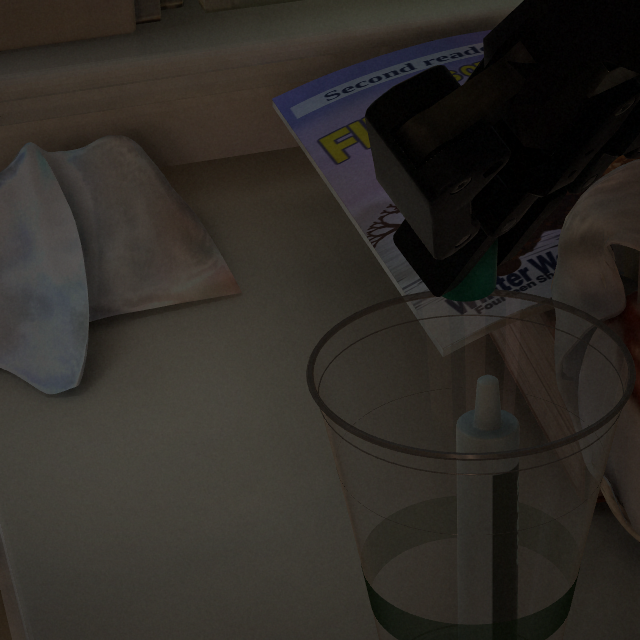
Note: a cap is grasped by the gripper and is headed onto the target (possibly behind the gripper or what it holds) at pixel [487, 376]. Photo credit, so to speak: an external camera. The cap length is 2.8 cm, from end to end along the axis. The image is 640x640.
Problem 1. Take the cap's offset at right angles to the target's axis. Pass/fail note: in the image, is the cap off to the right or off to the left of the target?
Off to the left
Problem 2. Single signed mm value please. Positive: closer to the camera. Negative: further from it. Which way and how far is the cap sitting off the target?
-5.1
